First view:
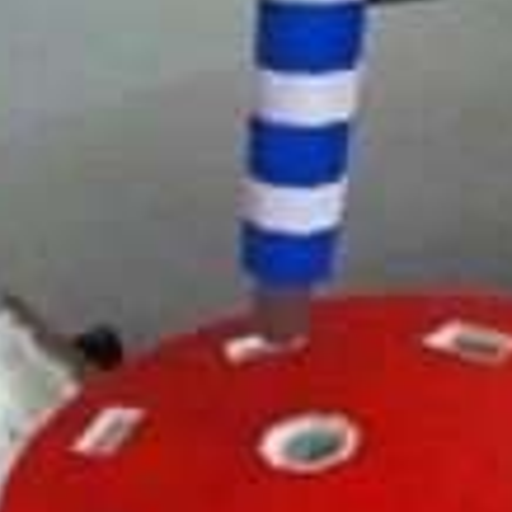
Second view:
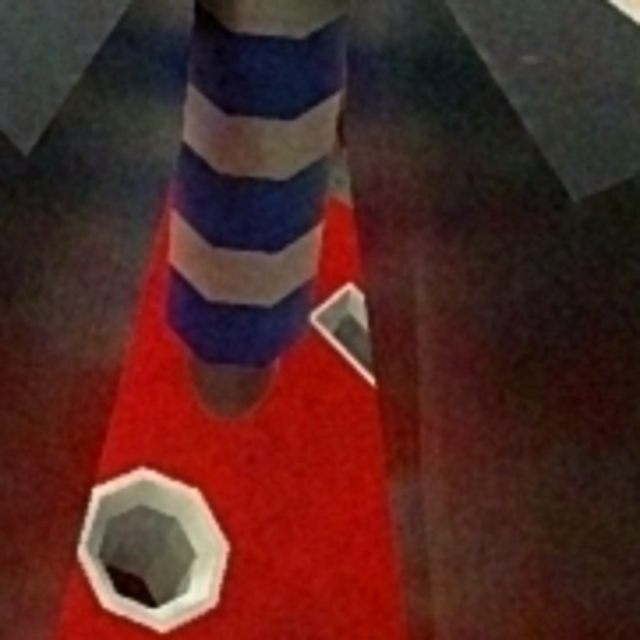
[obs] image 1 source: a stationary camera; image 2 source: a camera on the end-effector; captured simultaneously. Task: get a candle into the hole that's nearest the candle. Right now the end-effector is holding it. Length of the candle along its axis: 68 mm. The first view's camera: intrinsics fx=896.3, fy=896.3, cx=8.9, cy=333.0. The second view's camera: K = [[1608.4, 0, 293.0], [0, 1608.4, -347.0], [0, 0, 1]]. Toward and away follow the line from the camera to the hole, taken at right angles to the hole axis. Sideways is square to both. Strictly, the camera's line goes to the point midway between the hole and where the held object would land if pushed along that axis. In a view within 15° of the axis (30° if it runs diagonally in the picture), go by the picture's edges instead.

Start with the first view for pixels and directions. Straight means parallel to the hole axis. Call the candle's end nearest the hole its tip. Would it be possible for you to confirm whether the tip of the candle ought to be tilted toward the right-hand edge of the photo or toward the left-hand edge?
It ought to be tilted toward the right-hand edge.

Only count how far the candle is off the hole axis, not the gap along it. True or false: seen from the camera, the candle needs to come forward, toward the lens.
False

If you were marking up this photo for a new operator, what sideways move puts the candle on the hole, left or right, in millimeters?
Right, 0.8 mm

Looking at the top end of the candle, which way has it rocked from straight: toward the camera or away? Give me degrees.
Toward the camera, 4.7°

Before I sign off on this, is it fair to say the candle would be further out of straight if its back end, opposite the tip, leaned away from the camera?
No

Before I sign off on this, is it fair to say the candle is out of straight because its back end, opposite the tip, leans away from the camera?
No
